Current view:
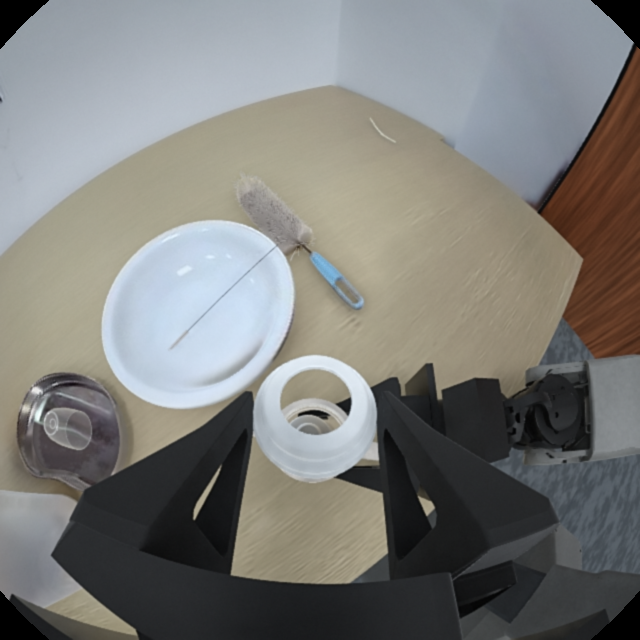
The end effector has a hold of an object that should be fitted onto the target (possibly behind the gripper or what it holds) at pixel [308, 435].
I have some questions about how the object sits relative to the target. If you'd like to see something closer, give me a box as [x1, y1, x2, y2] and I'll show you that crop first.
[210, 300, 420, 510]
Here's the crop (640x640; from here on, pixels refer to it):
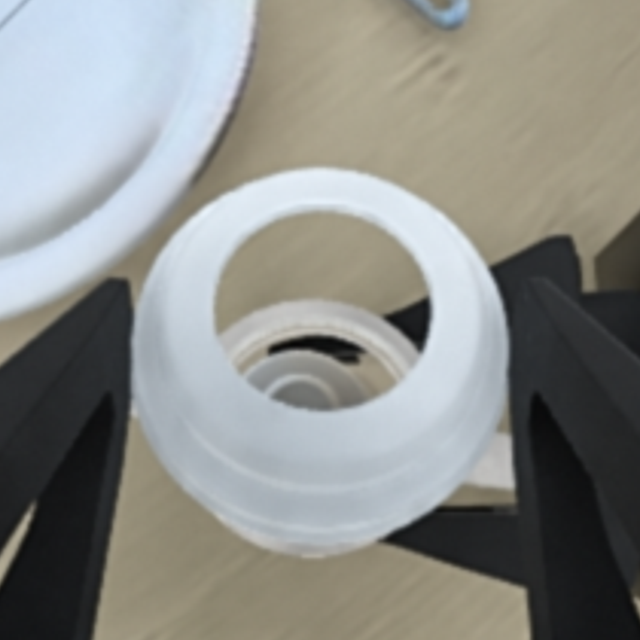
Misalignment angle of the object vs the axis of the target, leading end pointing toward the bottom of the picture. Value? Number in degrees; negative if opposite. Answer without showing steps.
8
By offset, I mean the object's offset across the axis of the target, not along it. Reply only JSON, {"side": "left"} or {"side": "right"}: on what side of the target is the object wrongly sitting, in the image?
{"side": "right"}
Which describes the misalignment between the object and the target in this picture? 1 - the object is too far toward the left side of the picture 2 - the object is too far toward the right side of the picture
2
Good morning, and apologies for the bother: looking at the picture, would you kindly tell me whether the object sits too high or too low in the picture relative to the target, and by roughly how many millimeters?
Too high, by 6.9 mm
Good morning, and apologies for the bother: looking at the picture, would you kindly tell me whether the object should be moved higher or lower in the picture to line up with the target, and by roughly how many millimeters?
Lower, by 6.9 mm
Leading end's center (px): [319, 358]
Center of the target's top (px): [300, 412]
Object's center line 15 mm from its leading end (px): [322, 326]
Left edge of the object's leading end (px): [133, 352]
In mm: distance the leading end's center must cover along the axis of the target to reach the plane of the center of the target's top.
Unclear when looking along the axis: roughly 2 to 16 mm. A look from the side would help.
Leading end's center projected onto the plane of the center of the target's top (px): [317, 366]
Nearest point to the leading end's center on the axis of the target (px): [300, 408]
